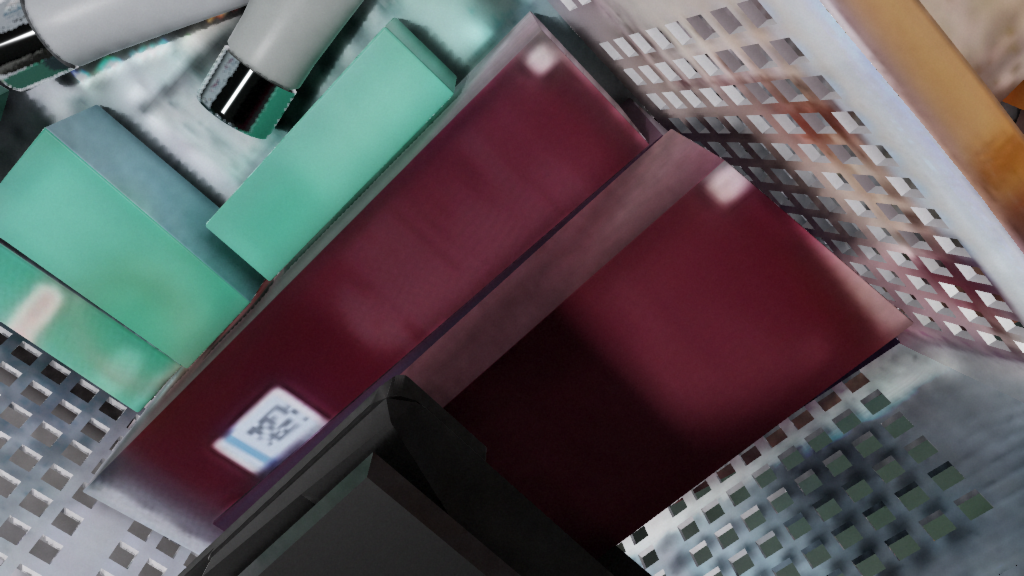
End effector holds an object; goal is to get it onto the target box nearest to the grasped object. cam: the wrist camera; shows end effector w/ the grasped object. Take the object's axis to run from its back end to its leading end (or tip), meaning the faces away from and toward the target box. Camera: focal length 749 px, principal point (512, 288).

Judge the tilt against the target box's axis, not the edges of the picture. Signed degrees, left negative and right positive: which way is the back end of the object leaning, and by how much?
-2°
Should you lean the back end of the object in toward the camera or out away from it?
away
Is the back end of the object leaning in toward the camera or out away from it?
toward
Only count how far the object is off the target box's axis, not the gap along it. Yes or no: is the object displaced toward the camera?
Yes
